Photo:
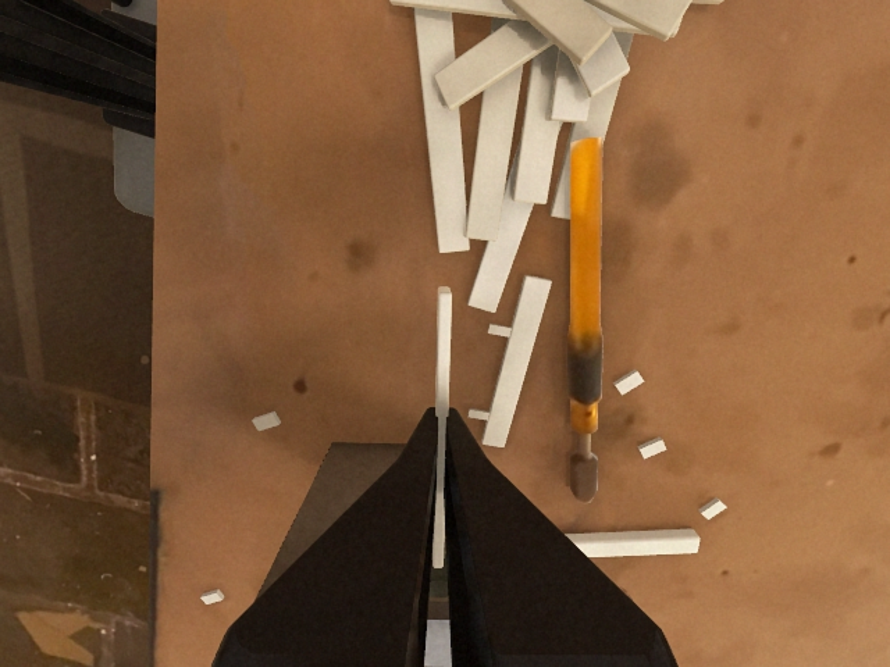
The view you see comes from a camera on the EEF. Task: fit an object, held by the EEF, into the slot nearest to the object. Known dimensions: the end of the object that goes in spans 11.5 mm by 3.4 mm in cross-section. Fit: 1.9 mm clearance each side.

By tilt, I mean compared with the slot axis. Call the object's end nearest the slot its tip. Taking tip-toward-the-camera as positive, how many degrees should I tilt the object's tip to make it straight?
-5.0 degrees
